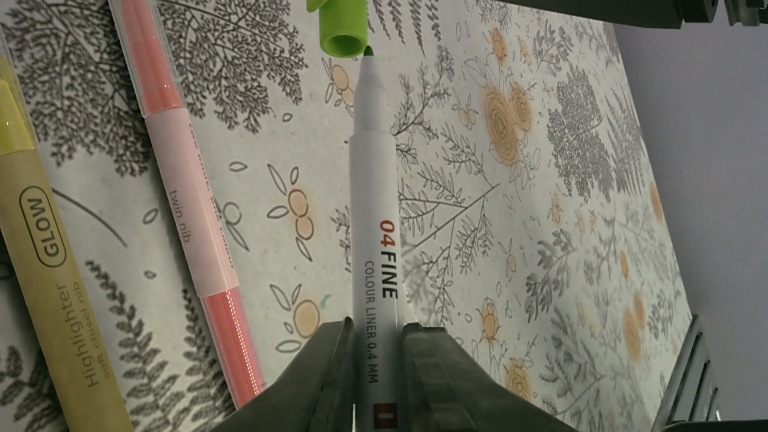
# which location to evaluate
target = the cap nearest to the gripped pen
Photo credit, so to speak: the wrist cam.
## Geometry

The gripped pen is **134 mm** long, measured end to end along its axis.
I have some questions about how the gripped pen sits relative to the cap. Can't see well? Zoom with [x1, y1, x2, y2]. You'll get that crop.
[260, 0, 470, 210]
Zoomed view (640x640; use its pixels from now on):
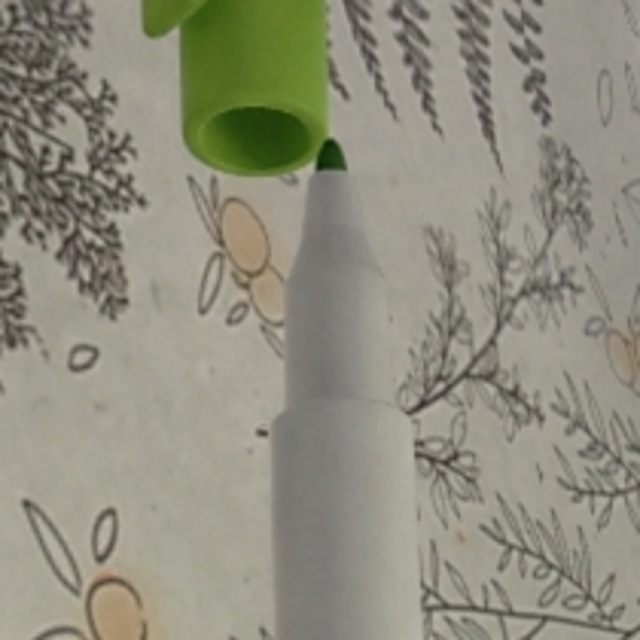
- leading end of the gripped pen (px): [330, 138]
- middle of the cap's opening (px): [255, 138]
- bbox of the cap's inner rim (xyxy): [200, 106, 310, 167]
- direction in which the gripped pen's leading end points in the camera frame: [-0.04, -0.94, 0.33]
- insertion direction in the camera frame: [-0.03, -0.94, 0.34]
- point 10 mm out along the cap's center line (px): [257, 254]
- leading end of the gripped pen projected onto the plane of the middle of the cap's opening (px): [329, 115]
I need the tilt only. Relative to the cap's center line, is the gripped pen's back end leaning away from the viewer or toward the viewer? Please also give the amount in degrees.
0°
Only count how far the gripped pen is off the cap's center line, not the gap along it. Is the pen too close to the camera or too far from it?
Too close
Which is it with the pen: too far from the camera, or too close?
Too close to the camera, 3 mm.
